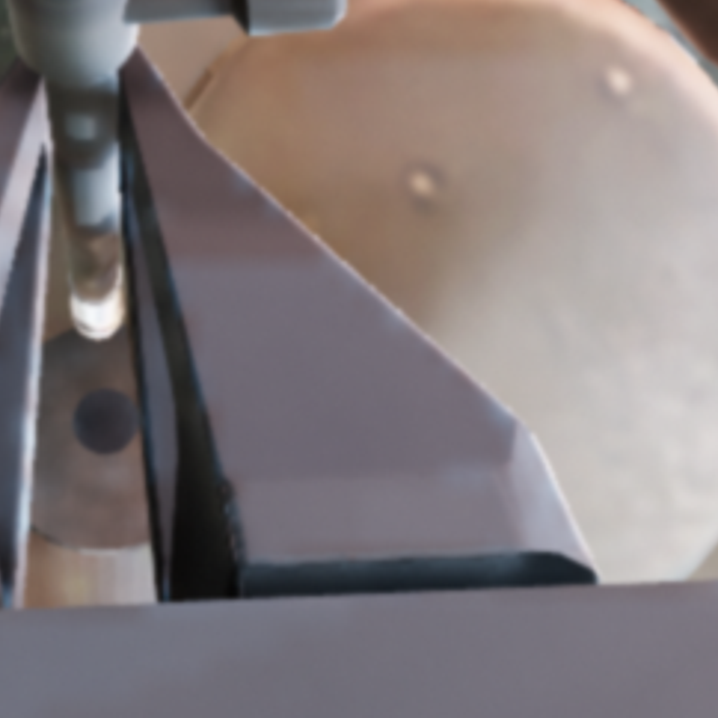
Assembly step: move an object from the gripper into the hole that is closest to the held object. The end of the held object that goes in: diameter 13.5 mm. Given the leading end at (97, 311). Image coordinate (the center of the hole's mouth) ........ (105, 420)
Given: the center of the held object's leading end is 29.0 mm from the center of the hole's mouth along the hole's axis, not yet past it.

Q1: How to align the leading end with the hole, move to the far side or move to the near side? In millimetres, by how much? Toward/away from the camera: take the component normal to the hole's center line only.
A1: 7.2 mm to the near side
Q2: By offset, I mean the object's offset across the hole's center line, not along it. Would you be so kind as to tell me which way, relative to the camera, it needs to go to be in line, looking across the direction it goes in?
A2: Toward the camera
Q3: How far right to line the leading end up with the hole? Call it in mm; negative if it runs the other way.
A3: 0.7
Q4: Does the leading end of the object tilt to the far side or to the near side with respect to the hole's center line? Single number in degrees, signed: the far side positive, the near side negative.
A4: 28.9
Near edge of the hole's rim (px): (107, 454)
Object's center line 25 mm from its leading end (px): (95, 282)
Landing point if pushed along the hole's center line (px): (101, 394)
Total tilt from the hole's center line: 28.9 deg
